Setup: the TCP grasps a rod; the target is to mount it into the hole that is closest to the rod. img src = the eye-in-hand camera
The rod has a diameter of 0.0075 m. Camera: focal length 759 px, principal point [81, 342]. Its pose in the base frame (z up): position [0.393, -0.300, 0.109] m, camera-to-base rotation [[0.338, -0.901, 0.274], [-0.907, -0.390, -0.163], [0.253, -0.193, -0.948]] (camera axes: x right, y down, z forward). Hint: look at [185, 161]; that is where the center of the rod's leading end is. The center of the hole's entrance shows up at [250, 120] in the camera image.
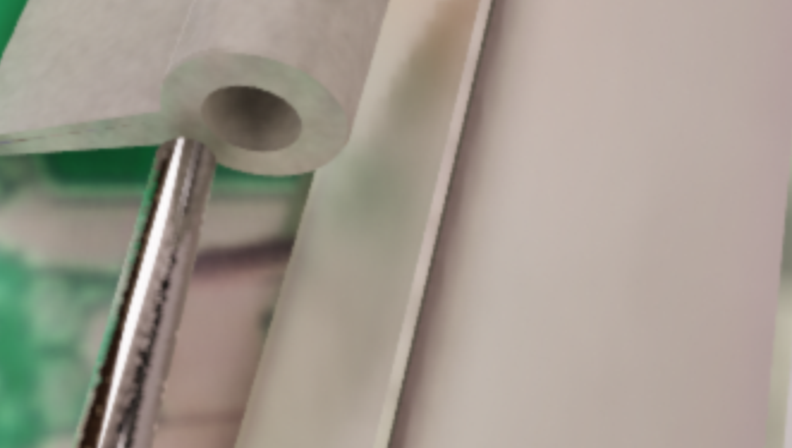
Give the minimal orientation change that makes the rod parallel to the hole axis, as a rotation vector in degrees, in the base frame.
[0, -14, -1]

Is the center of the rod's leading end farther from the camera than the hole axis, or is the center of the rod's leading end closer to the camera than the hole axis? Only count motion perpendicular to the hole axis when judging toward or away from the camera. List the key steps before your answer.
Leading end at [185, 161], hole at [250, 120]
Gap along the axis ≈ 2.5 mm
Pushed straight in, it lands at [191, 144]
Its miss has a component of 41.1 px farther from the camera
Scale that way ≈ 4.97 px/mm
Offset = 41.1 / 4.97 = 8.3 mm
Final answer: farther

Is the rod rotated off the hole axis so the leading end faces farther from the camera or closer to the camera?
farther

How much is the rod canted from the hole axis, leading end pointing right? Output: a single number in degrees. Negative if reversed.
-4

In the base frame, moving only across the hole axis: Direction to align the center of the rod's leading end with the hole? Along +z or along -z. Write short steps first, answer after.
Move right ≈ 5.5 mm, along [0.00, -0.97, 0.25]
Move farther from the camera ≈ -8.3 mm, along [0.00, -0.25, -0.97]
z: 5.5 × 0.25 + -8.3 × -0.97 = 9.4 mm
Final answer: +z

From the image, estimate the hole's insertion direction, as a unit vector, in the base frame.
[1.00, 0.00, 0.00]

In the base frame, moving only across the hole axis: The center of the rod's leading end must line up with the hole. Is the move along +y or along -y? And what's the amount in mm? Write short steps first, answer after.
Move right ≈ 5.5 mm, along [0.00, -0.97, 0.25]
Move farther from the camera ≈ -8.3 mm, along [0.00, -0.25, -0.97]
y: 5.5 × -0.97 + -8.3 × -0.25 = -3.3 mm
Final answer: -y, 3.3 mm

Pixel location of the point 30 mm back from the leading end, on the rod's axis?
[131, 370]

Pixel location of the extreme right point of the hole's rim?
[300, 136]

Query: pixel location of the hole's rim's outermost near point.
[263, 89]

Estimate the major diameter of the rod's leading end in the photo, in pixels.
62 px

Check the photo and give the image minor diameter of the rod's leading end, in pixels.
45 px

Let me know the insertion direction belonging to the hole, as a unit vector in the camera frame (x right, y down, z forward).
[0.34, -0.90, 0.27]

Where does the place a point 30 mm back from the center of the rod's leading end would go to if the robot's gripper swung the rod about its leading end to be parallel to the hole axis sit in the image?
[104, 388]
